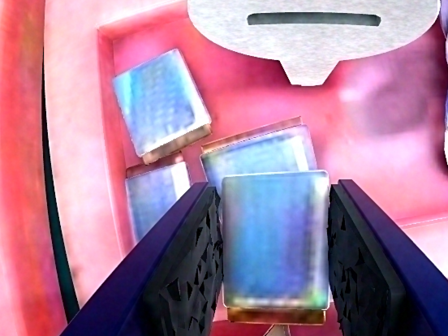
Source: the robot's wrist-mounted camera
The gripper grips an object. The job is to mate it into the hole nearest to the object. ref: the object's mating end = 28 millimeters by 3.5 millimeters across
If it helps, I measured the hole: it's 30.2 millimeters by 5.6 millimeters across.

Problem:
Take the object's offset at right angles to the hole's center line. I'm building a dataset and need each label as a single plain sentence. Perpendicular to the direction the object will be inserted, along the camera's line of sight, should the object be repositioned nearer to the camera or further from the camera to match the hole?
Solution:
It should be repositioned nearer to the camera.
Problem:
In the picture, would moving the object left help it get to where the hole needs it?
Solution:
No
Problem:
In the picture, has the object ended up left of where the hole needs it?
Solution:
Yes
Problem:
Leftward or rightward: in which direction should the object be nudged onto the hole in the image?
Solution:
Rightward
